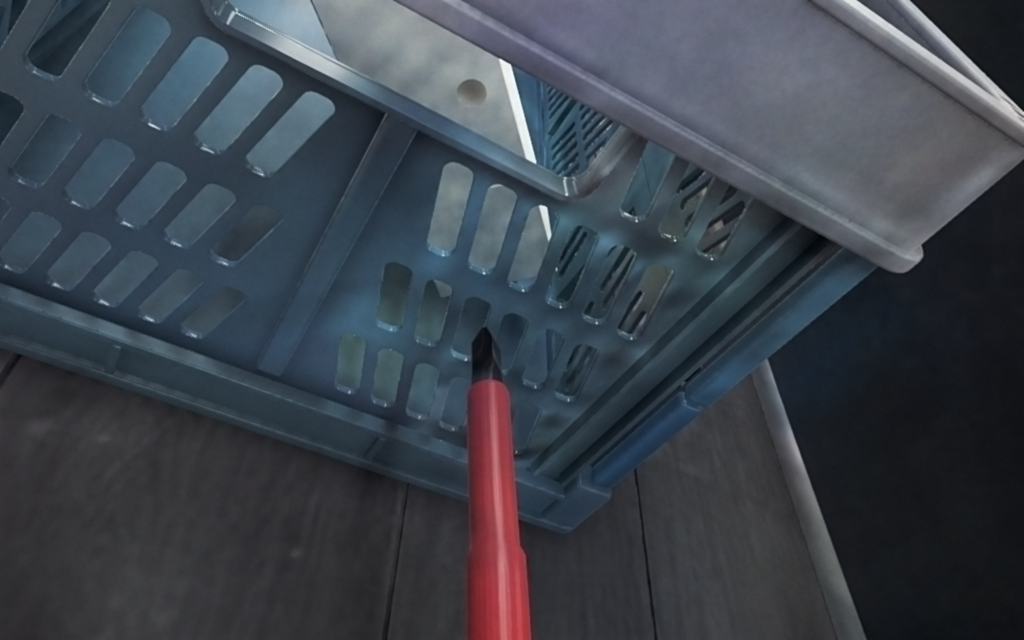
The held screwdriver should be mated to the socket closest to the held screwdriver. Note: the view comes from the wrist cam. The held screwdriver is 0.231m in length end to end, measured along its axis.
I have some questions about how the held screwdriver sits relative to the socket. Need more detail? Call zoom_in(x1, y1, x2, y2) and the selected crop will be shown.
zoom_in(250, 0, 800, 550)
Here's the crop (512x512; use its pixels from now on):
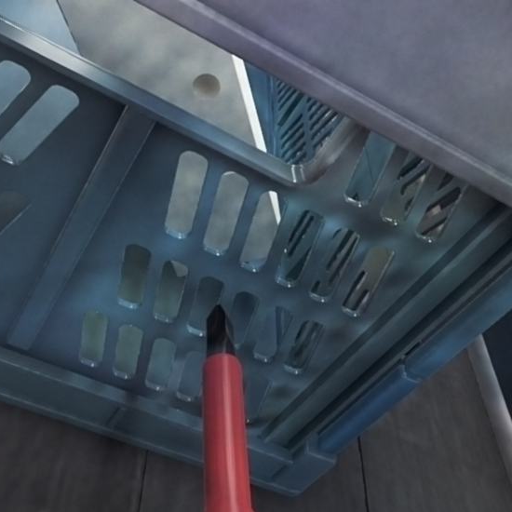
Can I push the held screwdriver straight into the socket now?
Not yet. Move the held screwdriver 2 mm to the near side. Then slide it straight in.
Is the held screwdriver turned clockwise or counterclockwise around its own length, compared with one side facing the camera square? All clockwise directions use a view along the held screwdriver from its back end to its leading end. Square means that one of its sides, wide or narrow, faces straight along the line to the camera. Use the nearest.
Counterclockwise
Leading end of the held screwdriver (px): [218, 305]
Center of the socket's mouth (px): [206, 87]
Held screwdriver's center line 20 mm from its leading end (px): [222, 385]
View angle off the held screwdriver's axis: 47°
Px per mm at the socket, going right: 3.5
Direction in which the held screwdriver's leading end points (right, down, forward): [-0.06, -0.72, 0.69]
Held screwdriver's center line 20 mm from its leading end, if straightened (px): [223, 384]
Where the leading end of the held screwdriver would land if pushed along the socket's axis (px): [206, 94]
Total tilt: 1°
